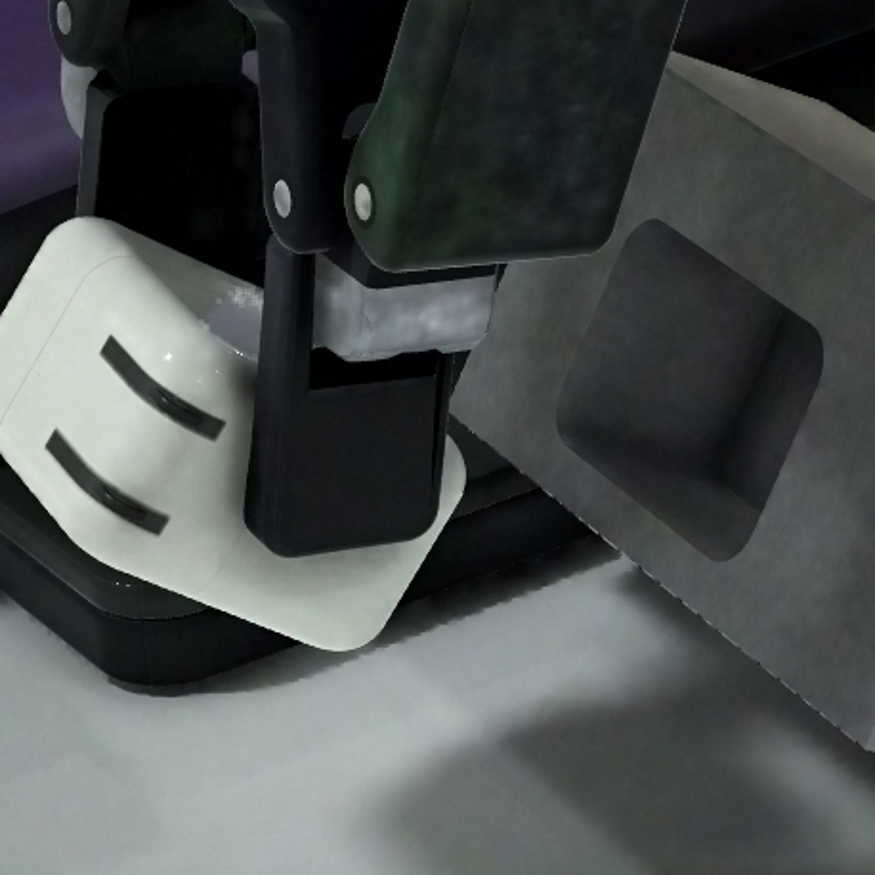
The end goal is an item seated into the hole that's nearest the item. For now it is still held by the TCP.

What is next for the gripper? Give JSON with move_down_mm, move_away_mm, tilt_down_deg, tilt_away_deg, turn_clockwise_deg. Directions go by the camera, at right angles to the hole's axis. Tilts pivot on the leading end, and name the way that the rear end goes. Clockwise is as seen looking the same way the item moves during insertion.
{"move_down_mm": -22.8, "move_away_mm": -8.6, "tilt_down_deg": 7, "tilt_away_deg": 2, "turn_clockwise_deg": -4}
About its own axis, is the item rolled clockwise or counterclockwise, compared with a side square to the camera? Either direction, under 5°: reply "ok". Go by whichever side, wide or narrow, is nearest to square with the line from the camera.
Clockwise
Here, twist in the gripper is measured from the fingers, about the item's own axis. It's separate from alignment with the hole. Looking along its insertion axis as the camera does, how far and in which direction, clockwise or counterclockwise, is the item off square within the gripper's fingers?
It's 2.6° clockwise off square in the fingers.
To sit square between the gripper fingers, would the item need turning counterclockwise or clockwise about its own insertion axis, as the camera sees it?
Counterclockwise
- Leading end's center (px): [361, 494]
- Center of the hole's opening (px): [685, 386]
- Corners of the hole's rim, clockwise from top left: [640, 205], [837, 341], [733, 577], [544, 428]
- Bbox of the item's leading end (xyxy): [244, 337, 485, 658]
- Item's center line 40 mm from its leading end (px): [95, 383]
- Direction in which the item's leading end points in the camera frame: [0.74, 0.34, 0.58]
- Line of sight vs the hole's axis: 53.9°
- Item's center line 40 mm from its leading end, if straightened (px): [78, 419]
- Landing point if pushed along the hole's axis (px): [596, 555]
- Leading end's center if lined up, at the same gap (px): [451, 319]
